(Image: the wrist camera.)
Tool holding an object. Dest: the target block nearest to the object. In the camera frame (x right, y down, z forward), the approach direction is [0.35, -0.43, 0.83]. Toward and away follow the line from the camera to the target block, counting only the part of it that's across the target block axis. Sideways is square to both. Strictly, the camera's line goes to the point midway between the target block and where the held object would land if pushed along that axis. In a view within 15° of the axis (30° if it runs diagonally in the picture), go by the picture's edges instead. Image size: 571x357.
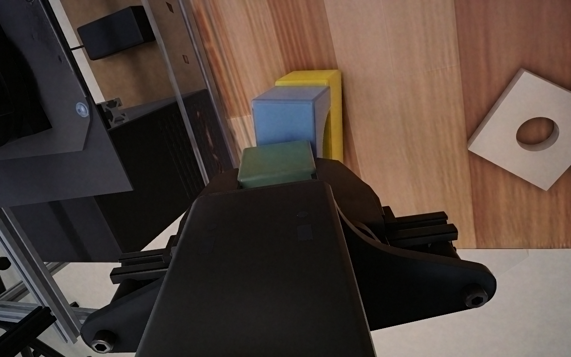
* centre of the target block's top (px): [286, 164]
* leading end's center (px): [280, 171]
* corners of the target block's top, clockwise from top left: [249, 99], [313, 100], [319, 223], [263, 216]
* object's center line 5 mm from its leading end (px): [280, 177]
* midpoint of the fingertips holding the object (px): [280, 188]
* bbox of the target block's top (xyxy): [249, 99, 319, 223]
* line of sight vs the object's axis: 26°
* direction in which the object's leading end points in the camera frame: [-0.03, -0.46, 0.89]
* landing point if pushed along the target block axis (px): [286, 165]
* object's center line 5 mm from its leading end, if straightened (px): [276, 176]
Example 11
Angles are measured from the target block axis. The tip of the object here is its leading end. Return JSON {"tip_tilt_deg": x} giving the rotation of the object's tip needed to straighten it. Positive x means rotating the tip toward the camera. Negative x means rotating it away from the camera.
{"tip_tilt_deg": 13}
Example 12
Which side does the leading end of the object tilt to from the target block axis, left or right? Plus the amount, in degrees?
left, 18°
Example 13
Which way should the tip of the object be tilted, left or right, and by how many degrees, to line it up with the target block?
Right, 18 degrees
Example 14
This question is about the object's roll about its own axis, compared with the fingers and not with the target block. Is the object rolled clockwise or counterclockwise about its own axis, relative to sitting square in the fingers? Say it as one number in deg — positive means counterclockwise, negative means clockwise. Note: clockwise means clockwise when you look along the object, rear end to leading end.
-1
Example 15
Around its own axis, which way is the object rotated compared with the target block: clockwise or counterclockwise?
counterclockwise
